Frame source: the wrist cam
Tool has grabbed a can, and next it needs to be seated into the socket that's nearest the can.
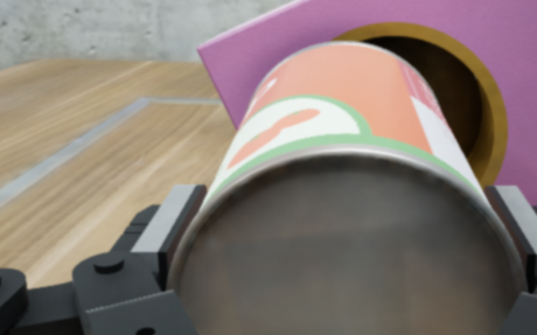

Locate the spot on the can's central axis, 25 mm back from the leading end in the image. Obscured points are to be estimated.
[344, 167]
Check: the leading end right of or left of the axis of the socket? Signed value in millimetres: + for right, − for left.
-16
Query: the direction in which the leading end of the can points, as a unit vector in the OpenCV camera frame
[0.01, -0.29, 0.96]
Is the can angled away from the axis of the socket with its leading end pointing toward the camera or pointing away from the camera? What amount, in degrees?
1 degree toward
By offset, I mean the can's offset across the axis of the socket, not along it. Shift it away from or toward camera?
Toward
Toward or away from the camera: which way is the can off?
Away from the camera
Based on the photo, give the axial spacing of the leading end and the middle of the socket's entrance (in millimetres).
5
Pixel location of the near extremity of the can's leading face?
[352, 40]
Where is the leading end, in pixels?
[343, 140]
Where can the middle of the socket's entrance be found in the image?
[392, 135]
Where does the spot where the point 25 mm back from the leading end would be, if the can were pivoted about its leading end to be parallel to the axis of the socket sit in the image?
[337, 165]
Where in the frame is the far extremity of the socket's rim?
[381, 227]
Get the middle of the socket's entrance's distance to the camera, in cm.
22.0 cm
